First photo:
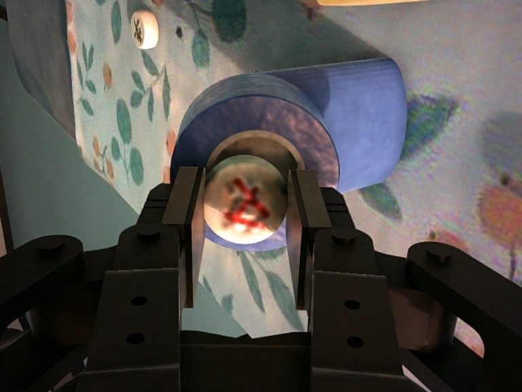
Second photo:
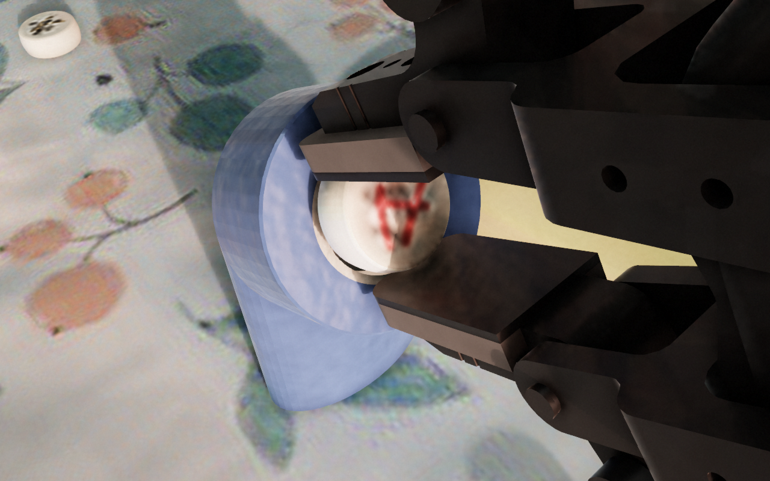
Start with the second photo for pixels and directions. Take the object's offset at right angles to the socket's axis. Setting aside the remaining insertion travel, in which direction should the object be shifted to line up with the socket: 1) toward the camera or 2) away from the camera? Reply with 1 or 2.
2

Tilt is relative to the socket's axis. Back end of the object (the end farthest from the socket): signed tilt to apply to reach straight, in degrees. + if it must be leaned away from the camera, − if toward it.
-5°

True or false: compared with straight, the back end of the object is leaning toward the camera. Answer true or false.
false

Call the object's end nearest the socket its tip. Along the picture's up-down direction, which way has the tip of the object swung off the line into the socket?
Downward

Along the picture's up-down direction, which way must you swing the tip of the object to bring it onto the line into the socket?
Upward
